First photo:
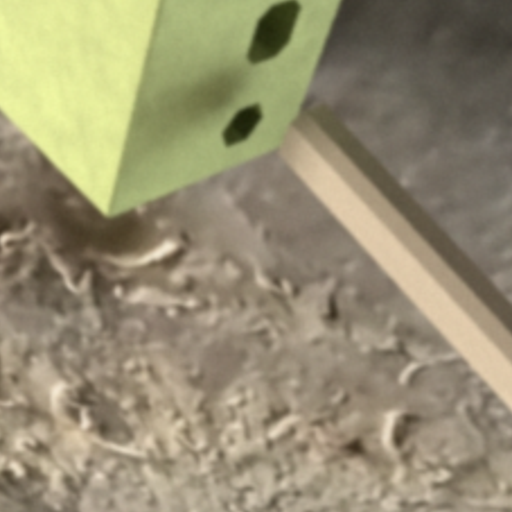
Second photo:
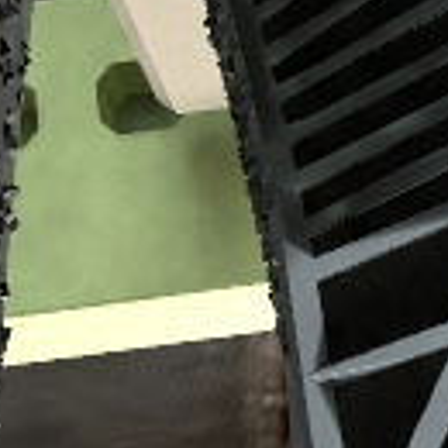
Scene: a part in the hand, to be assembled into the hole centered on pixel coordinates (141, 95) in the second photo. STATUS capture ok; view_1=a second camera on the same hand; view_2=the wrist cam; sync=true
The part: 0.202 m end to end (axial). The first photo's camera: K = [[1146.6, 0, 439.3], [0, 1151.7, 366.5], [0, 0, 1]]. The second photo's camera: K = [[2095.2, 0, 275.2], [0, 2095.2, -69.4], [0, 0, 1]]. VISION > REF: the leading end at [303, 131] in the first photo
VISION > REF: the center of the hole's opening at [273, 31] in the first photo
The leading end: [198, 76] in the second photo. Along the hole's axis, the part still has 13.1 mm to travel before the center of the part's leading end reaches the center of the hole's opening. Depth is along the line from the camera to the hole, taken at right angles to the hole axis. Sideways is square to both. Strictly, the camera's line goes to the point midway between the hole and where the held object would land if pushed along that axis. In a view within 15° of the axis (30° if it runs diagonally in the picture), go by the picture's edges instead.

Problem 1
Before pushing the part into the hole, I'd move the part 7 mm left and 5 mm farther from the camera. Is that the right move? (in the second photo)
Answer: No. Swing the part's rear end 5° farther from the camera, pivoting on its leading end. Then make that move, and push it straight in.
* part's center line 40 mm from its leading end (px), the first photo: [471, 313]
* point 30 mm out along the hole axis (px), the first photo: [409, 155]
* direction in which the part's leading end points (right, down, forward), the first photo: [-0.65, -0.72, 0.24]
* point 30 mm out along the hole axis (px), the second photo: [104, 22]
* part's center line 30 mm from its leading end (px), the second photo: [175, 15]
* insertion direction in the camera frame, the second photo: [0.08, 0.35, 0.93]
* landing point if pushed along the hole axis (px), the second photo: [210, 105]
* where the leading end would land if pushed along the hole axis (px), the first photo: [247, 79]
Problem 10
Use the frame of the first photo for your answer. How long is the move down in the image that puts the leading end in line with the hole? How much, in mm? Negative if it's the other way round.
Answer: -8
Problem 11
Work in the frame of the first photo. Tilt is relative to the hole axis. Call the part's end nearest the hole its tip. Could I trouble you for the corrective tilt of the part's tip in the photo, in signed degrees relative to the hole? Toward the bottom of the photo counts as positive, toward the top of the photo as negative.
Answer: +4°
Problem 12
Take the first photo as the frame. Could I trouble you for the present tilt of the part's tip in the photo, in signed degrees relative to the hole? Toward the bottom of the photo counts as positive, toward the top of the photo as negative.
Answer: -4°
